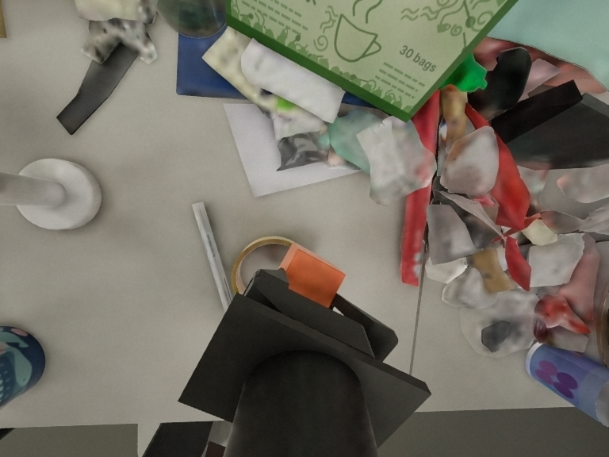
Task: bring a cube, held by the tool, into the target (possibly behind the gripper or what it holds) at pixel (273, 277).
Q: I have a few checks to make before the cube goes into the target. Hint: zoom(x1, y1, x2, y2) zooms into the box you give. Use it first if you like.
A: zoom(170, 140, 420, 390)
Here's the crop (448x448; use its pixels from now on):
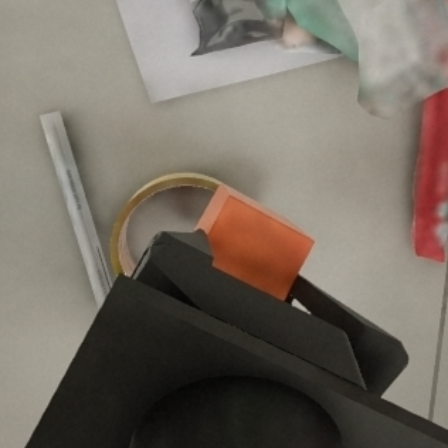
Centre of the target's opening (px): [185, 246]
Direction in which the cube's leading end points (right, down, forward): [-0.13, -0.06, 0.99]

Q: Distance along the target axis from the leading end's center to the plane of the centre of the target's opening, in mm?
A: Can't tell exactly from this far: about 0 to 10 mm. A closer look would help.
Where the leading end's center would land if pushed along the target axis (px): [234, 235]
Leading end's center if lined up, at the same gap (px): [185, 248]
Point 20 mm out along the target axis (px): [185, 256]
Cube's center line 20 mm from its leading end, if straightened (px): [239, 247]

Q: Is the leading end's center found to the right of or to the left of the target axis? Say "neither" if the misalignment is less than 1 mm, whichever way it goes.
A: Right
